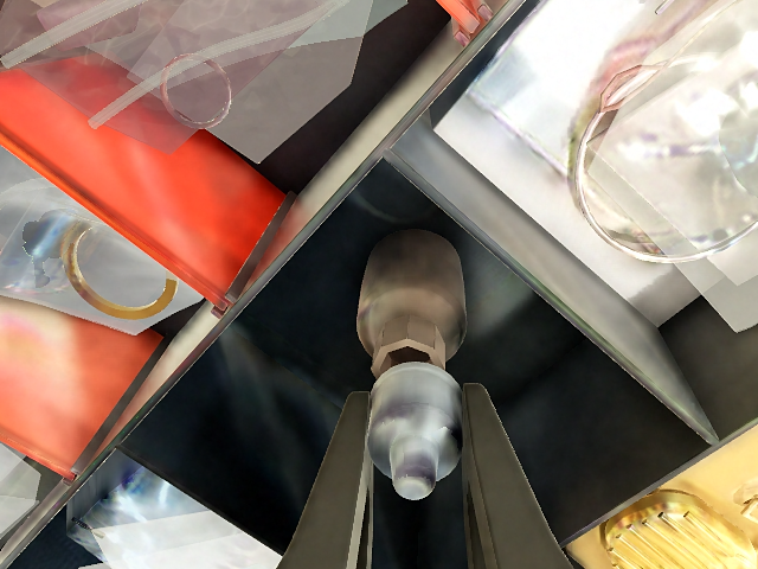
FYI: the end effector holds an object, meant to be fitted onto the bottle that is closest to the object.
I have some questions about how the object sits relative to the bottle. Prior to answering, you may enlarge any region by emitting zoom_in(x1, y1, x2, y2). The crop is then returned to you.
zoom_in(210, 289, 490, 569)
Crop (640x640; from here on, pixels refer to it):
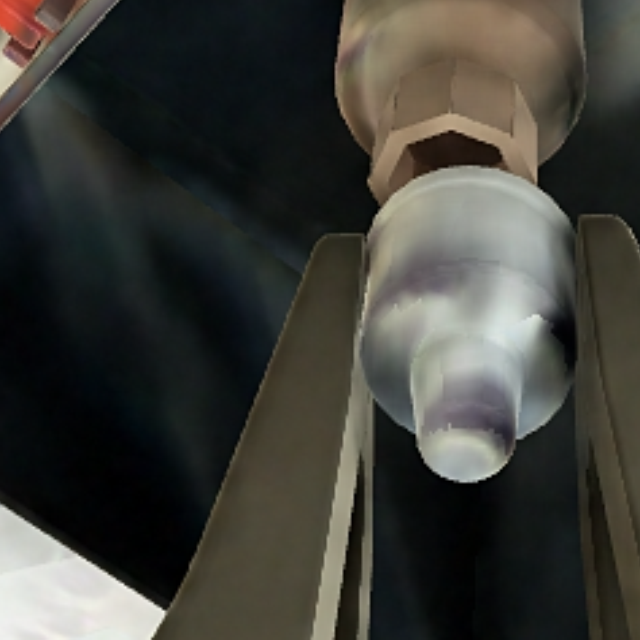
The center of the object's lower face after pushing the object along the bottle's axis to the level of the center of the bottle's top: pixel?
[474, 249]
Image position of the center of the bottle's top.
[451, 184]
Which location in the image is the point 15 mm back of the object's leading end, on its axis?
[469, 383]
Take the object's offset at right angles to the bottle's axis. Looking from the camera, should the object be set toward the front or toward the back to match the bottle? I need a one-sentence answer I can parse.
It should be set toward the front.
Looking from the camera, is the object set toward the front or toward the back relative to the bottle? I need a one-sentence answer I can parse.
It is set toward the back.
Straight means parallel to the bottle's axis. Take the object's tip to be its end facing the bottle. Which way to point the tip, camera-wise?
Toward the camera.
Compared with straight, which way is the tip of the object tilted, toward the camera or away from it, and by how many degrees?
Away from the camera, 4°
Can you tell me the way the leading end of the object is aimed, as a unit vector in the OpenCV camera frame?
[0.07, -0.40, 0.91]
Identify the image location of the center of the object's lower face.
[473, 259]
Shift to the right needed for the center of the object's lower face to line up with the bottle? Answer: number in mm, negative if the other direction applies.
-2.1
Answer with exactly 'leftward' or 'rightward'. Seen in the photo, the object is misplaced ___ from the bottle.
rightward
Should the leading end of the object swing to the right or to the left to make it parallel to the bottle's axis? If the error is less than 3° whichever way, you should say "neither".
neither
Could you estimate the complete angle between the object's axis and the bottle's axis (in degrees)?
4
